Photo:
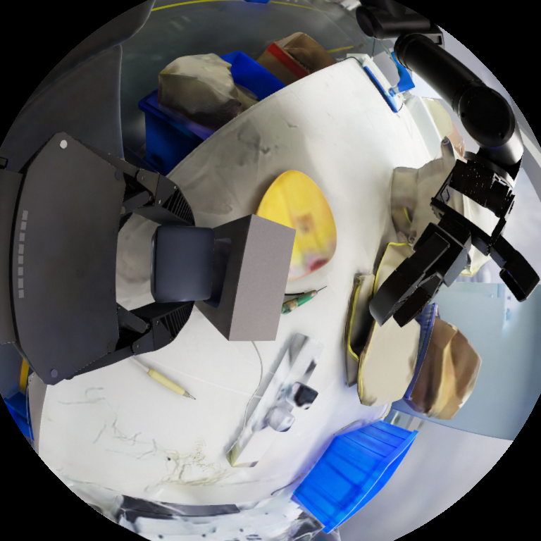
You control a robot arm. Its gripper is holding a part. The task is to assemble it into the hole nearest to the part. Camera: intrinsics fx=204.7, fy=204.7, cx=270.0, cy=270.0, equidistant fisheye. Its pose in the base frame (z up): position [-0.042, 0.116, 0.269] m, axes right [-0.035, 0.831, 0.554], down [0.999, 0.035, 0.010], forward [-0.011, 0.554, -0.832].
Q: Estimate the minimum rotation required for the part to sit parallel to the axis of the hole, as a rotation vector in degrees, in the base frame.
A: [3, 0, -9]
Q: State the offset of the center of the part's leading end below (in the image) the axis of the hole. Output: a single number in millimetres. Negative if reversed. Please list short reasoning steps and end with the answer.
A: Leading end at [203, 263], hole at [214, 271]
Gap along the axis ≈ 11.8 mm
Pushed straight in, it lands at [215, 266]
Its miss has a component of 5.9 px up in the image
Scale that way ≈ 1.07 px/mm
Offset = 5.9 / 1.07 = 5.5 mm
Answer: -5.5
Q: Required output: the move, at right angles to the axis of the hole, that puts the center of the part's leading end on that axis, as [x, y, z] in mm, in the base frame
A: [5.5, -0.7, -0.5]
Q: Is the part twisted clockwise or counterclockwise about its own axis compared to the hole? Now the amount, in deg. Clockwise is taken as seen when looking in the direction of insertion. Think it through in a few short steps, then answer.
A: Across its leading end, its midline runs from [203, 297] to [206, 230]
Matched to the hole, that would run from [203, 297] to [205, 230]
So it's rolled about 1° clockwise
Answer: 1° clockwise
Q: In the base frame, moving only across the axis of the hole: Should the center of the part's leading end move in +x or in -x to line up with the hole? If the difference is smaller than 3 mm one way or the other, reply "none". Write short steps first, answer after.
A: Move down in the image ≈ 5.5 mm, along [0.99, -0.13, -0.05]
Move away from the camera ≈ 0.2 mm, along [-0.05, 0.01, -1.00]
x: 5.5 × 0.99 + 0.2 × -0.05 = 5.4 mm
Answer: +x
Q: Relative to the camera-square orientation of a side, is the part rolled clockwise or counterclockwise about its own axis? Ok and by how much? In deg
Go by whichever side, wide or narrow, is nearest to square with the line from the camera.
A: 4° clockwise
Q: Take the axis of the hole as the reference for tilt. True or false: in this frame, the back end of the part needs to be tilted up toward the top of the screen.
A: True
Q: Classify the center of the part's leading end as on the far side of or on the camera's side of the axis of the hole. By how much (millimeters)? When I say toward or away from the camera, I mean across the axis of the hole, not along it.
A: Unclear from this view: somewhere between 10.0 mm to the camera's side and 3.0 mm to the far side. A closer look or another angle would help.
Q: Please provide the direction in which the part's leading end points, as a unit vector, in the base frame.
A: [-0.03, 1.00, -0.05]
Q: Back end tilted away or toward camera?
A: toward
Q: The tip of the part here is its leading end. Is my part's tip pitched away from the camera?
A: Yes.
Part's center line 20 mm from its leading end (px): [182, 263]
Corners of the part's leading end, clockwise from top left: [197, 231], [216, 227], [213, 303], [195, 291]
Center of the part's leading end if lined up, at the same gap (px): [202, 269]
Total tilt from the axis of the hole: 10°
